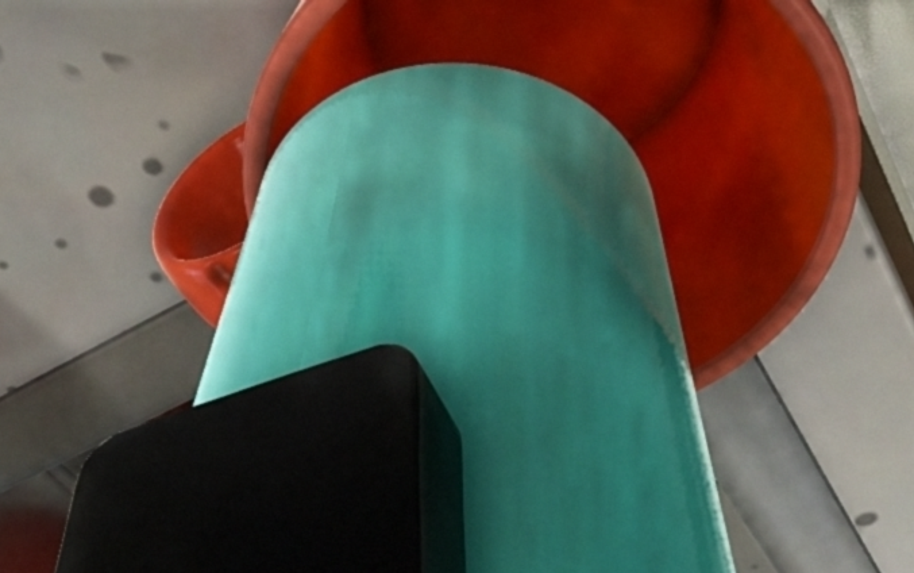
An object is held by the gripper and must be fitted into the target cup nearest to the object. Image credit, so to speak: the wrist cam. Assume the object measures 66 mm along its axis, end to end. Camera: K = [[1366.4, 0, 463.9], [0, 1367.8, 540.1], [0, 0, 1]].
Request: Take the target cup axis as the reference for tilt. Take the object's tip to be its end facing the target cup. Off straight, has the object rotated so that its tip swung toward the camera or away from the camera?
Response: Toward the camera
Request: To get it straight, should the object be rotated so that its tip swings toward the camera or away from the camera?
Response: Away from the camera
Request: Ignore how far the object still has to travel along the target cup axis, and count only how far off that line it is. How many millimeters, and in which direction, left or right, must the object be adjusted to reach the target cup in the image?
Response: 8.7 mm, right
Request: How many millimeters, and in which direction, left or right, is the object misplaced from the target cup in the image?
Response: 8.7 mm, left
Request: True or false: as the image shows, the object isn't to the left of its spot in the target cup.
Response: False
